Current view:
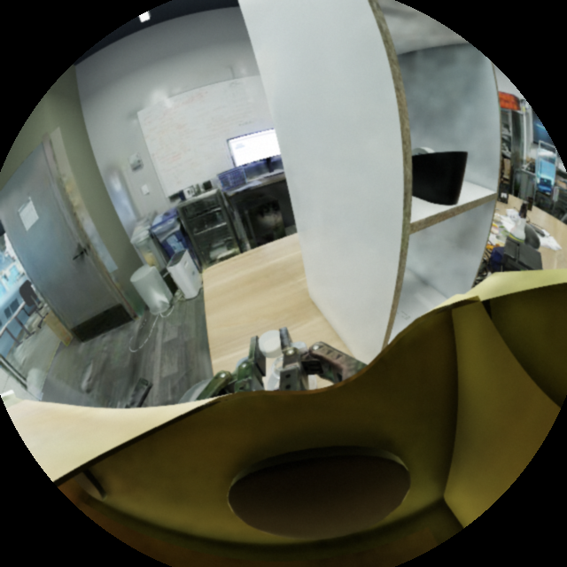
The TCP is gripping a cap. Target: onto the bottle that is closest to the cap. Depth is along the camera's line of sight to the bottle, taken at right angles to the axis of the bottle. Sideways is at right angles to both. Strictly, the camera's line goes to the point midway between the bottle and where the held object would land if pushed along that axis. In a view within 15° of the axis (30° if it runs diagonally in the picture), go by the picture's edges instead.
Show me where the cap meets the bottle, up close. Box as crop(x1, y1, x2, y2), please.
crop(230, 310, 330, 410)
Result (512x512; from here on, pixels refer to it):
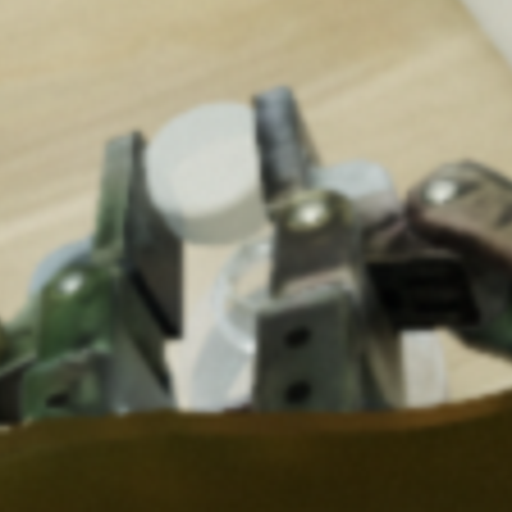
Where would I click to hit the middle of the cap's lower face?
[226, 189]
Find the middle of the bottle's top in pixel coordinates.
[266, 269]
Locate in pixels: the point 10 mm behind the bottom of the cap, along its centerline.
[207, 158]
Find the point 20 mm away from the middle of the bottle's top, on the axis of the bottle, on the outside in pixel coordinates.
[244, 221]
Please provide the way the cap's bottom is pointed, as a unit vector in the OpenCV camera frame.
[0.31, 0.76, 0.57]
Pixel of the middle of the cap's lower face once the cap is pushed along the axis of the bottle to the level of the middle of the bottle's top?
[270, 287]
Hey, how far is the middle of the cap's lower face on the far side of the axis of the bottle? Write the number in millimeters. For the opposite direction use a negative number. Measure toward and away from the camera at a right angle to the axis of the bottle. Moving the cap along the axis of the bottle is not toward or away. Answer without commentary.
-4.5
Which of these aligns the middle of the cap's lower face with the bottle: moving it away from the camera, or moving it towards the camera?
away
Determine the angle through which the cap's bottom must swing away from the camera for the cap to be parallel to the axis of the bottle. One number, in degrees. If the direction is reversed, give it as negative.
3
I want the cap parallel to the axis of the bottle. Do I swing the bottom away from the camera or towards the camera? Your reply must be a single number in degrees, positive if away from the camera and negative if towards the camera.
3
